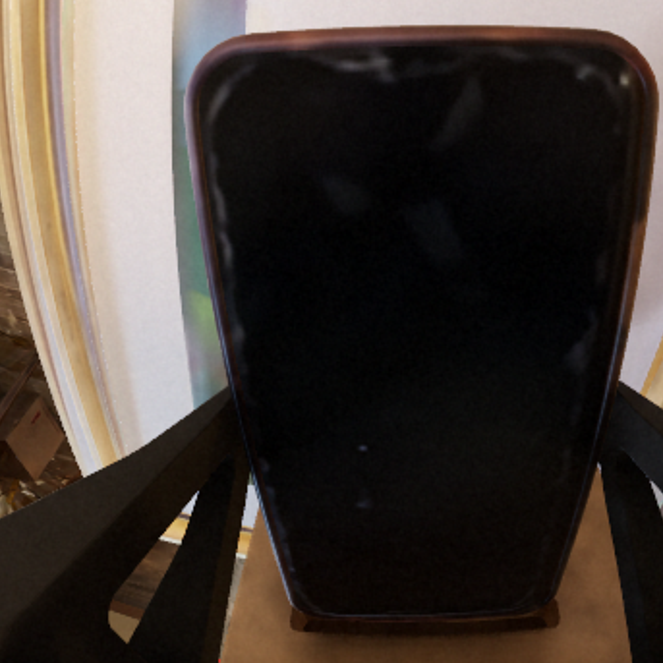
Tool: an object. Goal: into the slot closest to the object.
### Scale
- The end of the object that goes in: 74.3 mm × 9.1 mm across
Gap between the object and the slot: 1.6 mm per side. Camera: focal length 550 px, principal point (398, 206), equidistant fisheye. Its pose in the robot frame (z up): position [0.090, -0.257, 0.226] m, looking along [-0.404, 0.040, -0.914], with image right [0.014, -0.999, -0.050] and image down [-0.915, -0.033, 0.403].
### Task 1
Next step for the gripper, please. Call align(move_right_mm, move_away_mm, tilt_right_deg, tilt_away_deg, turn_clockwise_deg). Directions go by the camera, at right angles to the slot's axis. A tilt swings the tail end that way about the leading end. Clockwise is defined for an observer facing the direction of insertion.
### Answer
align(0.2, -1.8, -1, -4, 1)
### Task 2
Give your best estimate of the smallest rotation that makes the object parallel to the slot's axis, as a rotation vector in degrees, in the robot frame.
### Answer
[0, -5, 1]
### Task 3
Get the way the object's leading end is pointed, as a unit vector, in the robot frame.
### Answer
[-1.00, -0.04, 0.08]
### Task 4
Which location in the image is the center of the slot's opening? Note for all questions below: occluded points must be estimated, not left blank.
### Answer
(424, 617)
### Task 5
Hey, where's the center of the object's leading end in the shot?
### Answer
(423, 611)
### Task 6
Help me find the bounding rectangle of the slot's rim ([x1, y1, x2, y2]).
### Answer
[290, 593, 559, 636]
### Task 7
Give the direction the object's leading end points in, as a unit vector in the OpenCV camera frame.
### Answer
[0.03, 0.94, 0.33]
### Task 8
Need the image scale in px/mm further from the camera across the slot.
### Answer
2.9
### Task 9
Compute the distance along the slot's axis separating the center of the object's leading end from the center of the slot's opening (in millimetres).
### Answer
0.7 mm
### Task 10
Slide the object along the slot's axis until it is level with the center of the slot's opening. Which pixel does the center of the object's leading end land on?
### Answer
(423, 612)
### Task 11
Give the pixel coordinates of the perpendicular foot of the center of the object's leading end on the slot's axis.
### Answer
(424, 616)
